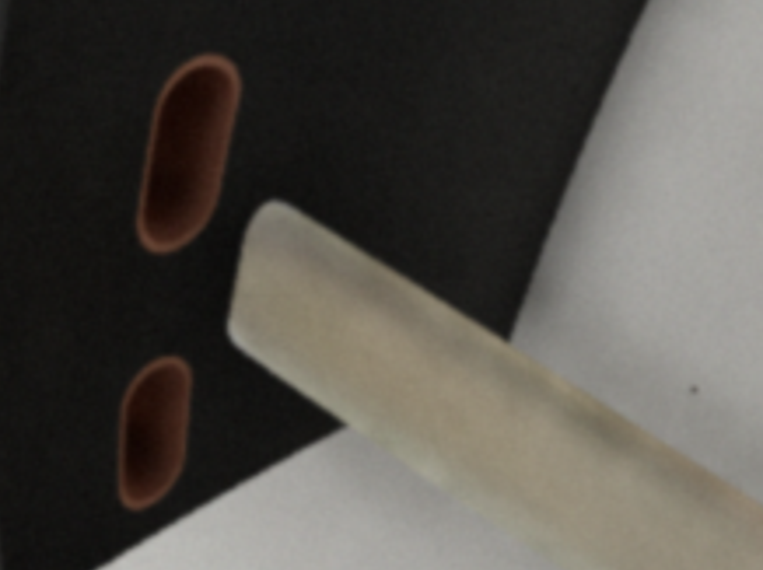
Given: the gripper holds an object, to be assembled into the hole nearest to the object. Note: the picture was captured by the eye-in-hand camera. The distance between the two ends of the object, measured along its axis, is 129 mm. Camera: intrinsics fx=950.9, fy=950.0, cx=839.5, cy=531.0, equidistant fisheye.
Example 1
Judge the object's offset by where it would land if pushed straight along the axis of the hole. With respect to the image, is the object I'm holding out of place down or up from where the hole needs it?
down
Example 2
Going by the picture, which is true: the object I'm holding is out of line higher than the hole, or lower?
lower
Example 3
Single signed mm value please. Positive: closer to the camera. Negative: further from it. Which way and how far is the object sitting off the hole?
-5.6
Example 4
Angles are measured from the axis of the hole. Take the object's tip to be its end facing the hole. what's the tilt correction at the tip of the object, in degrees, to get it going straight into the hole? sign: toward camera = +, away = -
-3°
